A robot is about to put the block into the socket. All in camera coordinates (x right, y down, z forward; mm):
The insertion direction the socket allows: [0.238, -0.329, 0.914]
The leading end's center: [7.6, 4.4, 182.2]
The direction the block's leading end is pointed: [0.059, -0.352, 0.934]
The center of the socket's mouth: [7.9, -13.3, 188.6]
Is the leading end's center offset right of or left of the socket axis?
right

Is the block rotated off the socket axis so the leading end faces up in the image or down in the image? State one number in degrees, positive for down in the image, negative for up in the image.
-1

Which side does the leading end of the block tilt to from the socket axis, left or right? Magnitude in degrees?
10 degrees left

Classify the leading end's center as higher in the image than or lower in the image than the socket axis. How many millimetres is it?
14.4 mm lower
